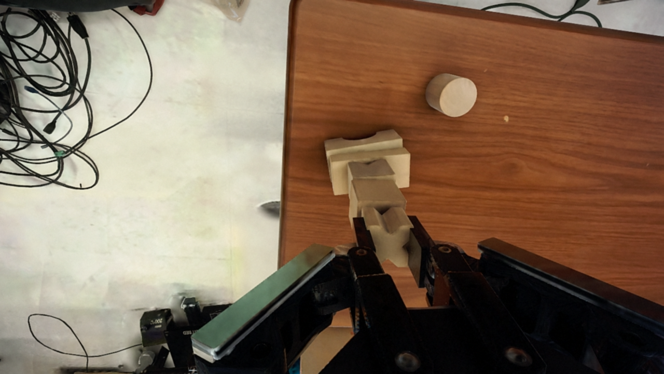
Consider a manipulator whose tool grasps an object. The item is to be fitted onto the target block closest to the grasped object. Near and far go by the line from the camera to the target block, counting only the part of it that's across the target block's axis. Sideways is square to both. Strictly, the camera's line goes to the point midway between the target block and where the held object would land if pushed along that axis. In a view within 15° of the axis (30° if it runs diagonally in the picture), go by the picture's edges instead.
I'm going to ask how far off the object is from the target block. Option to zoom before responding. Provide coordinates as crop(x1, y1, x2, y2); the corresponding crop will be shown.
crop(330, 180, 440, 290)
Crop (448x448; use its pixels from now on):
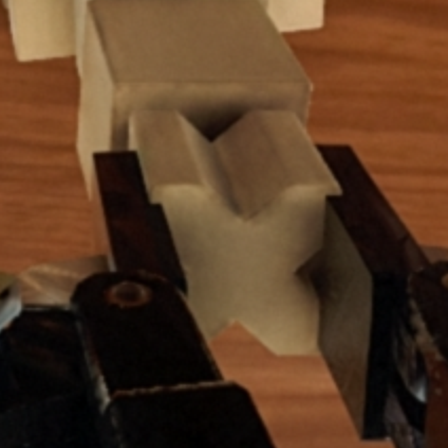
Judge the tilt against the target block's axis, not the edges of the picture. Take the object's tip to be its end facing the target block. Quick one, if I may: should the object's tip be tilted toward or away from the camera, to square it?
Toward
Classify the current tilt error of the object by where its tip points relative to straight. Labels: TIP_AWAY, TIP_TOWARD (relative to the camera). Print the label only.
TIP_AWAY
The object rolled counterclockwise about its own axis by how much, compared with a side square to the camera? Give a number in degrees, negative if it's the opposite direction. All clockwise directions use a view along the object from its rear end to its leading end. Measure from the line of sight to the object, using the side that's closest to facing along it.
-23
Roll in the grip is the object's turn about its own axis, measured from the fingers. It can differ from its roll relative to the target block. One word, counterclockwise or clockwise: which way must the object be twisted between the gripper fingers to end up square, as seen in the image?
counterclockwise
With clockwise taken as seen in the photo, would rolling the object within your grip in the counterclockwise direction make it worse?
No
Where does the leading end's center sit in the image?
x=207, y=186
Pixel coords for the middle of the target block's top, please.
x=205, y=170
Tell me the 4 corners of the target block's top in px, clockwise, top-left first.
x=113, y=84, x=315, y=82, x=289, y=249, x=100, y=253
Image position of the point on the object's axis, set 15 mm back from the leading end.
x=226, y=234
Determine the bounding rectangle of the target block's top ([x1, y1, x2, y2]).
[100, 82, 315, 253]
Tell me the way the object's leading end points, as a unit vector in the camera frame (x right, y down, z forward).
[-0.01, -0.30, 0.95]
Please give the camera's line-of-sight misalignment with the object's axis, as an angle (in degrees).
27°
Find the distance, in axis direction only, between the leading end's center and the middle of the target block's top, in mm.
4.2 mm
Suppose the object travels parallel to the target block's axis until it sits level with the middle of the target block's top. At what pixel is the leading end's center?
x=201, y=170
